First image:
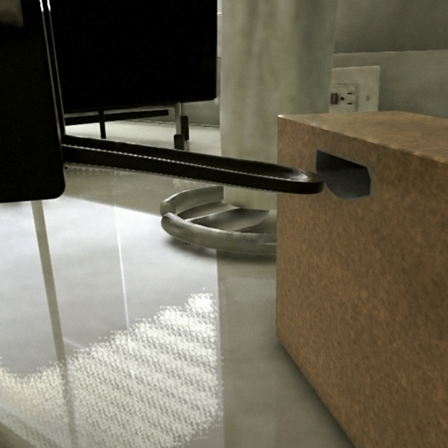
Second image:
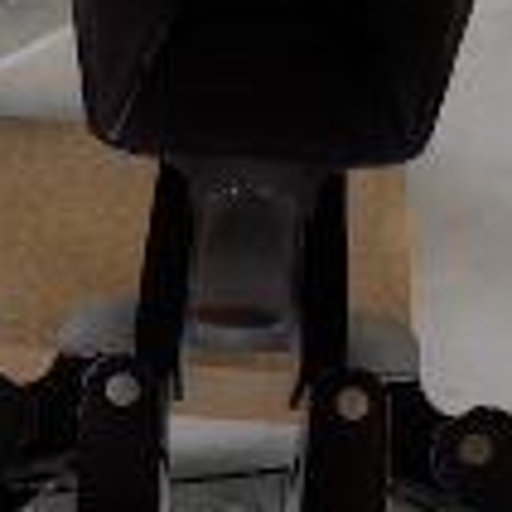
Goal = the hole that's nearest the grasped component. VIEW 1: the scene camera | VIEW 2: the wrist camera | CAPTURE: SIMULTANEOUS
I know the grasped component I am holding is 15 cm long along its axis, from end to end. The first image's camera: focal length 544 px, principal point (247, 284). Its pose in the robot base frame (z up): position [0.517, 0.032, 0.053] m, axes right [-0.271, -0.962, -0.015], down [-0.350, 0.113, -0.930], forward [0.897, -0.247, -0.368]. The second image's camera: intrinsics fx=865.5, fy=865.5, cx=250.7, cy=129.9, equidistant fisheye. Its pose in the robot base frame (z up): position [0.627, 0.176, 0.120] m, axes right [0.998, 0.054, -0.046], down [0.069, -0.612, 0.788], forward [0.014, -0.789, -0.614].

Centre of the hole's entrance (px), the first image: (340, 177)
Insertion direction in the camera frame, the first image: [0.96, -0.11, 0.25]
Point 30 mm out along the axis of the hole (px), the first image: (209, 187)
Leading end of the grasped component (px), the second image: (232, 323)
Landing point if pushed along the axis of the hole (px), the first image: (342, 179)
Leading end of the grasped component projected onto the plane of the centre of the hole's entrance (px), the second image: (231, 332)
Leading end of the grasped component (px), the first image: (319, 180)
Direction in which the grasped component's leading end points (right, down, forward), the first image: [0.95, 0.01, 0.30]
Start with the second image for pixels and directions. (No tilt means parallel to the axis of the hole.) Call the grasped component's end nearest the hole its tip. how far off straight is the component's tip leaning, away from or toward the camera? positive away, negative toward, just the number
+8°
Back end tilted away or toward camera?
toward
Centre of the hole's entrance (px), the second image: (235, 333)
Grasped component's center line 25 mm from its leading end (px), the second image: (235, 289)
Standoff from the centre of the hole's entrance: 5.5 mm
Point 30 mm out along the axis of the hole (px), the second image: (241, 277)
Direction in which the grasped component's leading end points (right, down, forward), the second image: [-0.04, 0.50, 0.87]
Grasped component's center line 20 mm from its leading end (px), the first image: (232, 174)
